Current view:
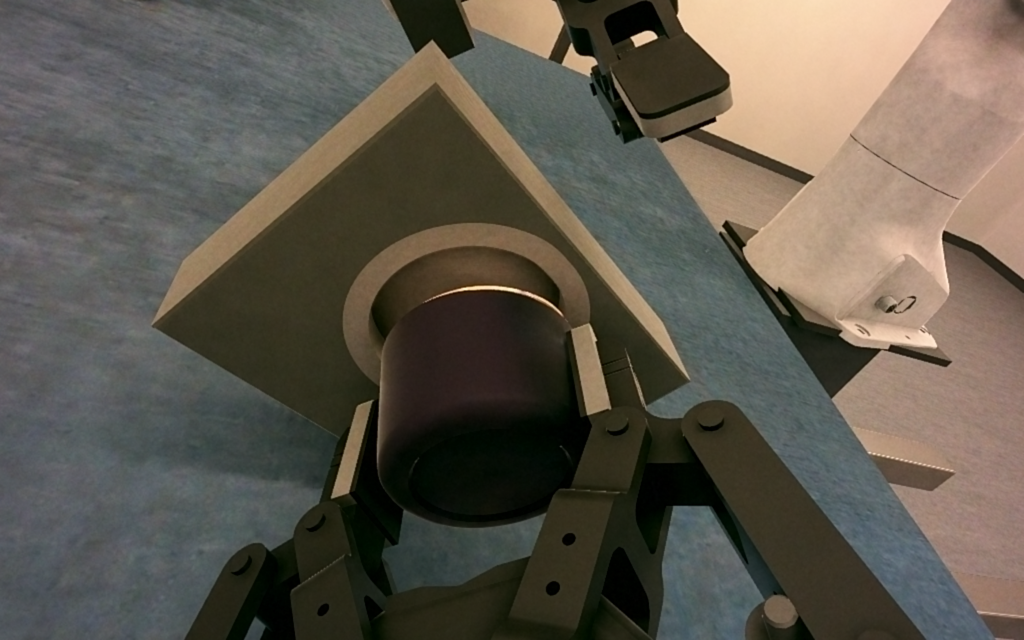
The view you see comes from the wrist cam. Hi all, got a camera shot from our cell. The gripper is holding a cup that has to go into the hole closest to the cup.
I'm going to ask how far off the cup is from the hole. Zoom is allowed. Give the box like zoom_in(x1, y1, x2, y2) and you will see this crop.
zoom_in(290, 220, 650, 580)
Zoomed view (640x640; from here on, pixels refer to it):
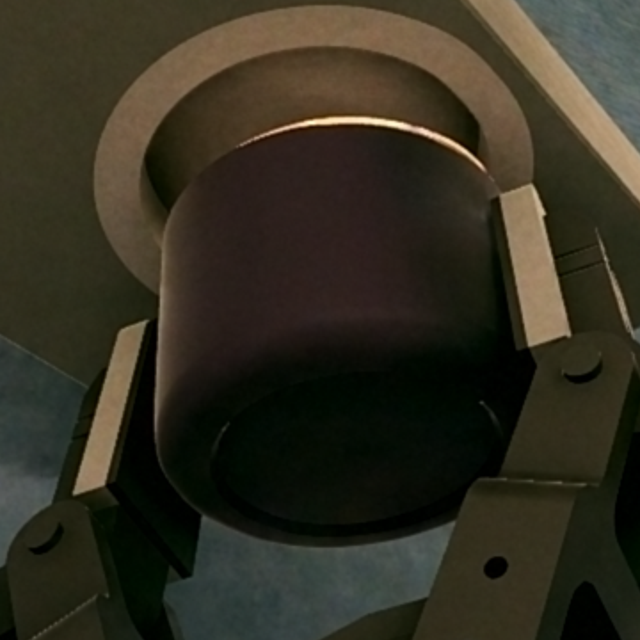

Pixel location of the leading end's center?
[341, 243]

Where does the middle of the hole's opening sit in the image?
[319, 192]

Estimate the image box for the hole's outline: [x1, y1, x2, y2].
[139, 46, 491, 311]

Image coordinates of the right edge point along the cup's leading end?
[509, 226]

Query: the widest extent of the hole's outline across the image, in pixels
353 px

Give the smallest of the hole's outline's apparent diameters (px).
263 px

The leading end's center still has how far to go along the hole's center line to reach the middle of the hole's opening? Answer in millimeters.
9.0 mm

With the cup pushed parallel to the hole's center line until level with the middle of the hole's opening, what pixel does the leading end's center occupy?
[337, 208]

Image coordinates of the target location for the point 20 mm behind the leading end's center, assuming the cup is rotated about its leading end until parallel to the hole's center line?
[352, 331]

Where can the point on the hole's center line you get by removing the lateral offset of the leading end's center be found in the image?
[323, 226]

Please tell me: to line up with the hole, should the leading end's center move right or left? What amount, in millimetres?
Left, 2.8 mm

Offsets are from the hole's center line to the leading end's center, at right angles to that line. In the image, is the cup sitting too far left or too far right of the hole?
Right

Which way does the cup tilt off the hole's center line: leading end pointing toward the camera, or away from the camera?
Toward

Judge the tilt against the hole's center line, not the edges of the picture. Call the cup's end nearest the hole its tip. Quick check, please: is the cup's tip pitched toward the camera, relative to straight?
Yes

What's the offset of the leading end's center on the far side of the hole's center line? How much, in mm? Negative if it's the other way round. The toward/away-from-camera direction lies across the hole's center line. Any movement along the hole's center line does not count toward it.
4.2

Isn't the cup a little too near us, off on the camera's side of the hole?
No

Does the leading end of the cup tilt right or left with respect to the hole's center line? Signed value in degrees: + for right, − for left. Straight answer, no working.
2
